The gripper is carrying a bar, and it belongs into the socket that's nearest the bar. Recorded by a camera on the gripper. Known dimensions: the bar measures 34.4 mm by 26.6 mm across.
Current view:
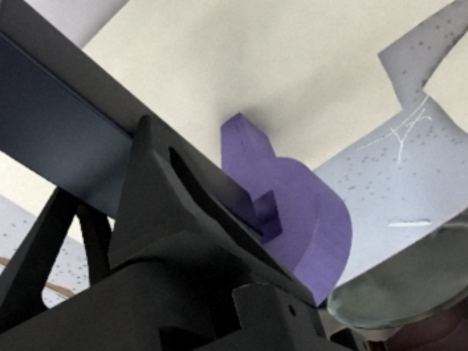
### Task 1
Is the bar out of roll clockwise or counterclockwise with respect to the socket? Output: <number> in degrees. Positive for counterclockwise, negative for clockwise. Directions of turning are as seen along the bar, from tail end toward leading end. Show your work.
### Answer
Across its leading end, its midline runs from (198,248) to (257,213)
Matched to the socket, that would run from (197,246) to (258,215)
So it's rolled about 3° counterclockwise
Answer: 3

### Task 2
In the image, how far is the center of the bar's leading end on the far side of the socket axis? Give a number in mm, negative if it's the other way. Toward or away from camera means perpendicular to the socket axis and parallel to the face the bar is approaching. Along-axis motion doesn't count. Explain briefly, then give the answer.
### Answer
Leading end at (227,231), socket at (247,229)
Gap along the axis ≈ 6.5 mm
Pushed straight in, it lands at (236,237)
Its miss has a component of 5.0 px farther from the camera
Scale that way ≈ 1.33 px/mm
Offset = 5.0 / 1.33 = 3.8 mm
Answer: 3.8

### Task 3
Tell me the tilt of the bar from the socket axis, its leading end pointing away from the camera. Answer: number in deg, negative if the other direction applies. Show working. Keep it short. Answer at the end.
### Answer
Leading end at (227,231)
50 mm back along its center line: (160,186)
If it were straight, that would be at (147,178)
The difference has a component of 12.2 px closer to the camera
At about 1.13 px/mm, that's 12.2 / 1.13 = 10.8 mm
Its tail end leans asin(10.8 / 50) = 12° that way, so its leading end points farther from the camera
Answer: 12
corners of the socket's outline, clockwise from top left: (217,225), (272,188), (283,233), (222,269)
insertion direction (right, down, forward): [0.68, 0.55, 0.48]
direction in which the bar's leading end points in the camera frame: [0.56, 0.51, 0.65]
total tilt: 13°
